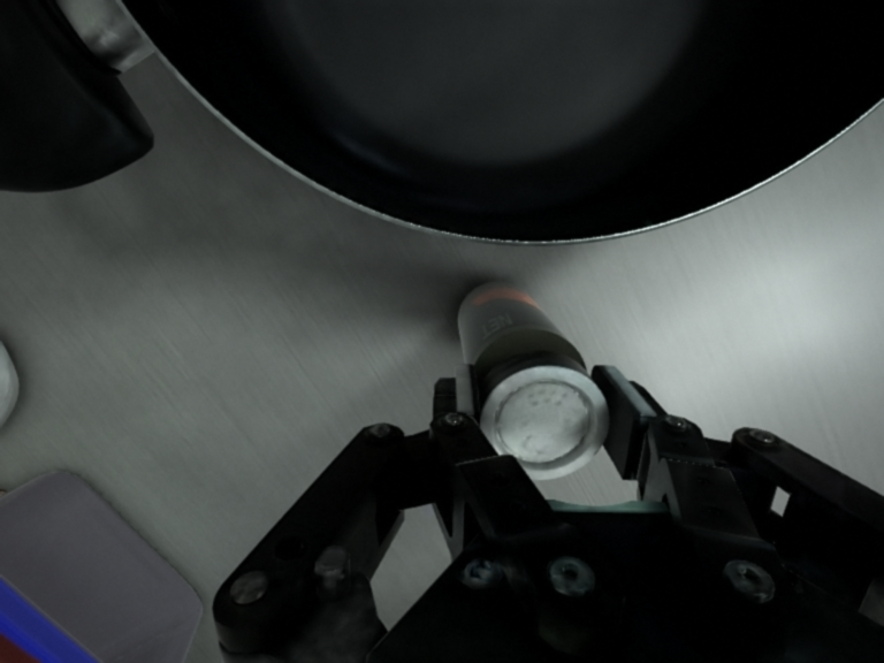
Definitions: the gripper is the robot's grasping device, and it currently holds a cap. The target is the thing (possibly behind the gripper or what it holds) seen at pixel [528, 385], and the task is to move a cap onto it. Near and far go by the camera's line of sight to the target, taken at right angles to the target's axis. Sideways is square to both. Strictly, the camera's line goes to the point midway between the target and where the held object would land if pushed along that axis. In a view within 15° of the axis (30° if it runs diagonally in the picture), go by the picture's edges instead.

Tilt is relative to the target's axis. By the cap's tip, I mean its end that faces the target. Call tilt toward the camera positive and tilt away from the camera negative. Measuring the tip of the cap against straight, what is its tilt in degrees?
+4°
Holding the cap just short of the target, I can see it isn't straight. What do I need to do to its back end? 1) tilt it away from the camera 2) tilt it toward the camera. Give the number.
2
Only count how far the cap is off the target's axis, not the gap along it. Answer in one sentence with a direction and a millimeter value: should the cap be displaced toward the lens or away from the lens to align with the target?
It should be displaced 5 mm toward the lens.
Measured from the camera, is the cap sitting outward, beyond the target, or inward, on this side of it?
Outward
